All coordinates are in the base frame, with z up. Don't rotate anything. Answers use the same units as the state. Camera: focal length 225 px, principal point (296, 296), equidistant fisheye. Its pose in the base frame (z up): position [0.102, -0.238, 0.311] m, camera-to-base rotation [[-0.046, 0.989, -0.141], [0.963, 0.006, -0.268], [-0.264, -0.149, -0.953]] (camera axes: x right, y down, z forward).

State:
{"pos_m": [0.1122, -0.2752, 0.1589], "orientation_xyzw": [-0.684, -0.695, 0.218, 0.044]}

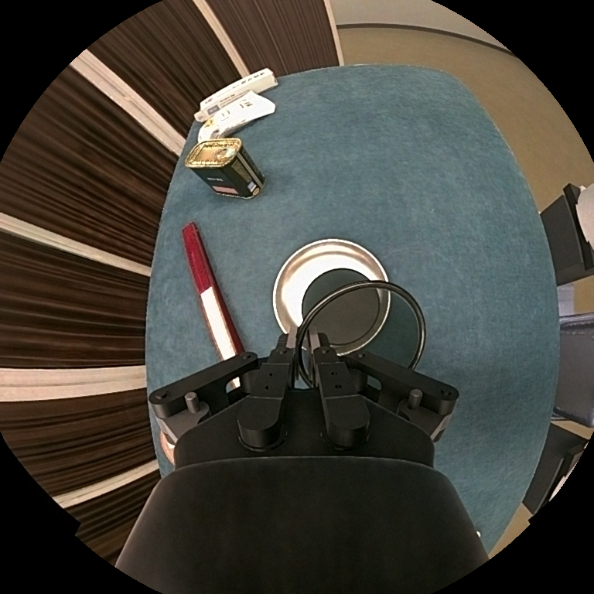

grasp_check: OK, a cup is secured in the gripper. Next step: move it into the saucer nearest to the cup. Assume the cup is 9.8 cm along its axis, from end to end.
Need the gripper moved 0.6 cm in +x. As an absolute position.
[0.1182, -0.2752, 0.1589]
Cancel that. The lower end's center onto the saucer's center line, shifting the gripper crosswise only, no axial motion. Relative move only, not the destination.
[-0.0166, -0.0144, 0.0000]
